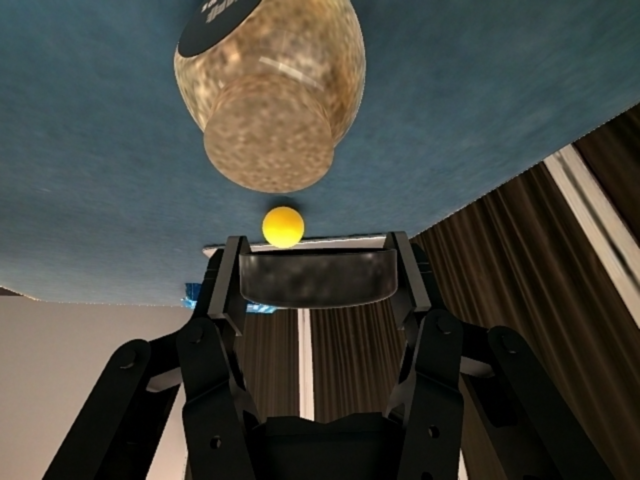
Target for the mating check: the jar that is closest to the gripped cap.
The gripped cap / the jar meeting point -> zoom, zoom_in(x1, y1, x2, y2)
zoom_in(130, 50, 430, 350)
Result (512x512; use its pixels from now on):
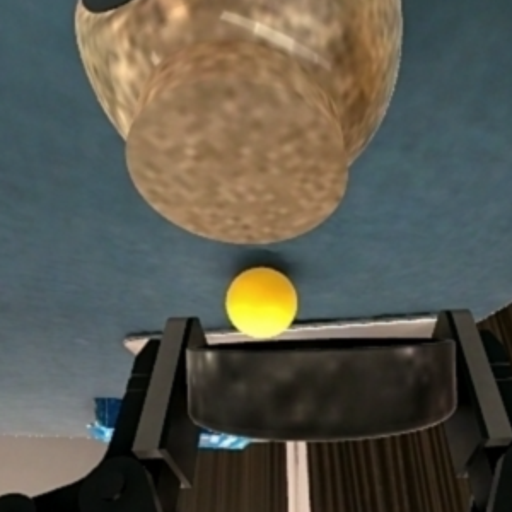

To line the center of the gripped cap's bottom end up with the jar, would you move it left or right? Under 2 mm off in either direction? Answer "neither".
left

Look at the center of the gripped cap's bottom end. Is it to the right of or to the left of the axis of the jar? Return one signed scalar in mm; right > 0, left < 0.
19.5

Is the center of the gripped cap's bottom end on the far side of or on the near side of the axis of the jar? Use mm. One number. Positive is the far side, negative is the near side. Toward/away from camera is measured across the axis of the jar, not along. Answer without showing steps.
15.5

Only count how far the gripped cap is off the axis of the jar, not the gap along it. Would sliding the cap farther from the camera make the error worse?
Yes

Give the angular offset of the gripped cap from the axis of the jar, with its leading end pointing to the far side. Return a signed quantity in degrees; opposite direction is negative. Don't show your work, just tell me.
-25

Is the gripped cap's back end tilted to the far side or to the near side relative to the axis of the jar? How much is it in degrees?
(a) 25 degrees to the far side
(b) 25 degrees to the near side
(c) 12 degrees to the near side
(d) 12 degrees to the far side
a

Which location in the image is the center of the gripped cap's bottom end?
(321,342)

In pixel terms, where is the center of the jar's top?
(241,180)

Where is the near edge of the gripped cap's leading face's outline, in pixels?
(339,349)

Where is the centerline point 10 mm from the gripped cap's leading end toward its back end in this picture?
(322,381)

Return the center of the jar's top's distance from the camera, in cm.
11.6 cm

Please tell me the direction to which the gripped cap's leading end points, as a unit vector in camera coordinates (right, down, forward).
[-0.03, -1.00, 0.00]

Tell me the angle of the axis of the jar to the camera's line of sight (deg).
46

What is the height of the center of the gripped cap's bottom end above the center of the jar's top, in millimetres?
38.4

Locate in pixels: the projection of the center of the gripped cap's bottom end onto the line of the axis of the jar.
(236,315)

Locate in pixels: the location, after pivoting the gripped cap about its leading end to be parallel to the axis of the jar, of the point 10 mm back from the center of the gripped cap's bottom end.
(322,380)

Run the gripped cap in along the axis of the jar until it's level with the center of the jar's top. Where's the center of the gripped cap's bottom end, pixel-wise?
(314,220)

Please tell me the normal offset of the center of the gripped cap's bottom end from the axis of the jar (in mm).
24.9
